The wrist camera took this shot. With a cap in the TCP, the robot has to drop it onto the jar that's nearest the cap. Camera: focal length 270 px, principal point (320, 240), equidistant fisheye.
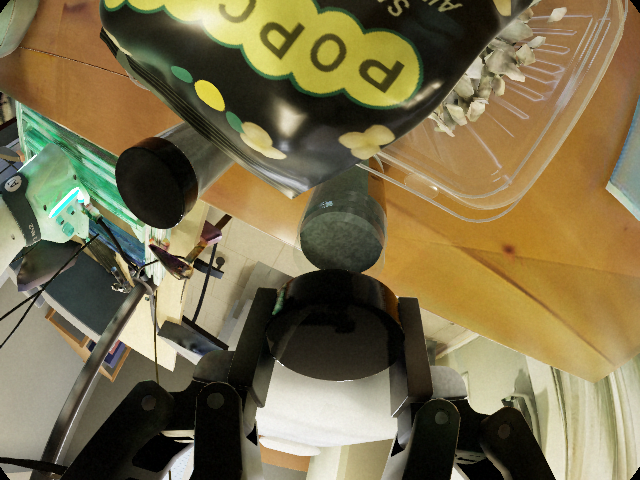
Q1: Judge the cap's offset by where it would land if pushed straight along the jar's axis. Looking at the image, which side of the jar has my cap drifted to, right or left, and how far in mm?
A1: Right, 2.8 mm

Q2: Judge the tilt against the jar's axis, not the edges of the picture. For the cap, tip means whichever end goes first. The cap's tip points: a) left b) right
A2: a

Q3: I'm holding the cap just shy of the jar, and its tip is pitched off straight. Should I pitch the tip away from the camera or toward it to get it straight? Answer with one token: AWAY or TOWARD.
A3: TOWARD

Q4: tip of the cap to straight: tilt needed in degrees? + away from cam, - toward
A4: -6°

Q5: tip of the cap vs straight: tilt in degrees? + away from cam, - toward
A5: +6°
